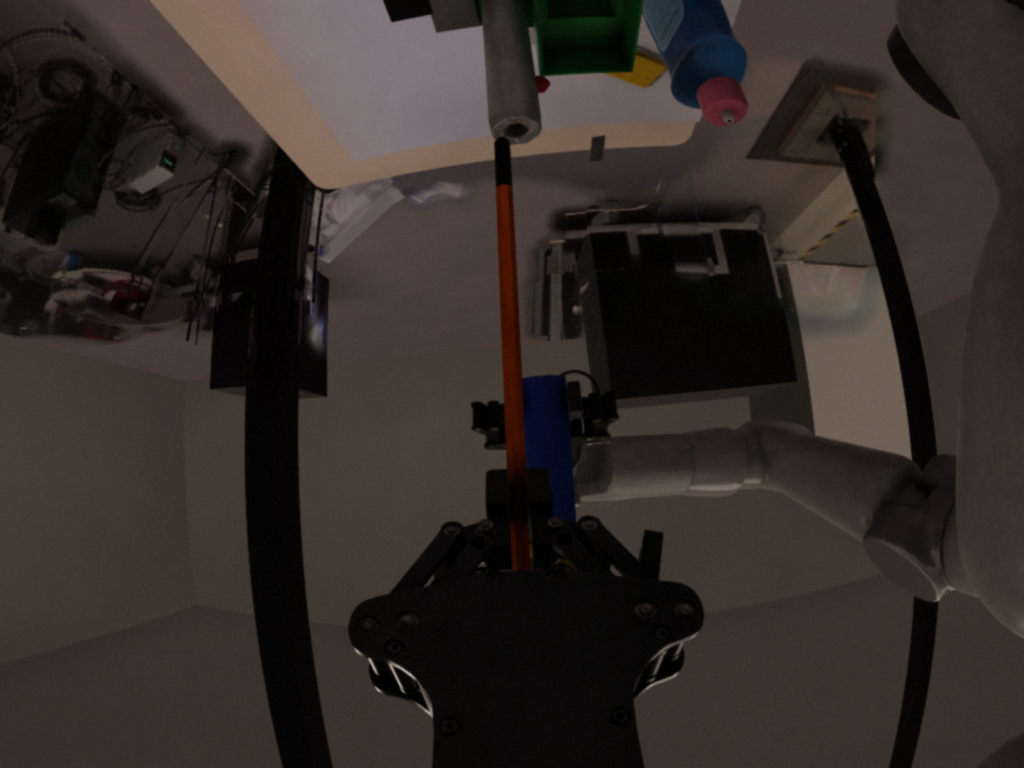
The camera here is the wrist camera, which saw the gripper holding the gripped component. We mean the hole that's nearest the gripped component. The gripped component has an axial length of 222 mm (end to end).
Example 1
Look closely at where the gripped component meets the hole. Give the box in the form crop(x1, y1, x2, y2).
crop(460, 90, 560, 190)
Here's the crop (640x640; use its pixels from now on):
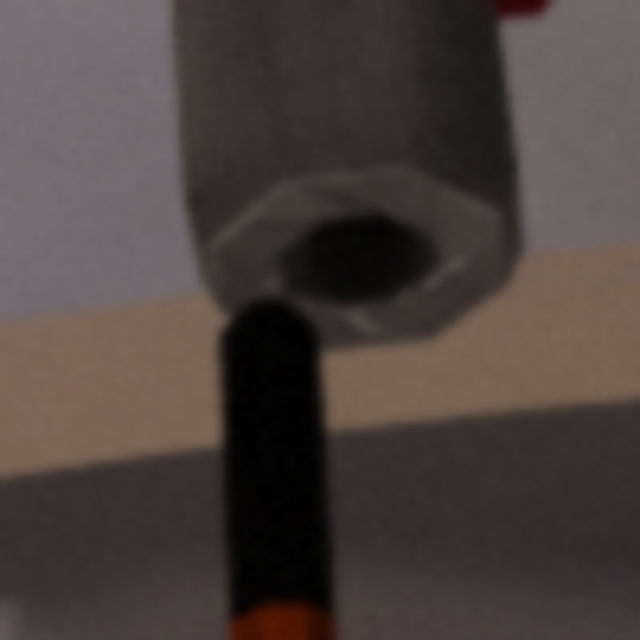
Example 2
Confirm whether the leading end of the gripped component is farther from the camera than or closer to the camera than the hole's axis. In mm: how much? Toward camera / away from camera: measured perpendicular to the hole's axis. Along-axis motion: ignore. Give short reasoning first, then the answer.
Leading end at (268, 313), hole at (360, 265)
Gap along the axis ≈ 7.0 mm
Pushed straight in, it lands at (262, 239)
Its miss has a component of 33.5 px closer to the camera
Scale that way ≈ 8.4 px/mm
Offset = 33.5 / 8.4 = 4.0 mm
So: 4.0 mm closer
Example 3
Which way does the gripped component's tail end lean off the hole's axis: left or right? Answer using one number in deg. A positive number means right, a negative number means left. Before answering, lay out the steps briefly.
Leading end at (268, 313)
20 mm back along its center line: (278, 539)
If it were straight, that would be at (285, 541)
The difference has a component of 7.4 px left
At about 14.92 px/mm, that's 7.4 / 14.92 = 0.5 mm
Its tail end leans asin(0.5 / 20) = 1° that way, so its leading end points right
So: -1
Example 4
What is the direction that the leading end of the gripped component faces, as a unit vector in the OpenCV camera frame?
[-0.04, -0.98, 0.17]
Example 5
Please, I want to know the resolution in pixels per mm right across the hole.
13.9
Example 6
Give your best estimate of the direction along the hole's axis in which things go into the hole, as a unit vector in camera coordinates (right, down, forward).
[-0.07, -0.99, 0.16]
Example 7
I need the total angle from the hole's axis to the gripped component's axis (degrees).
2
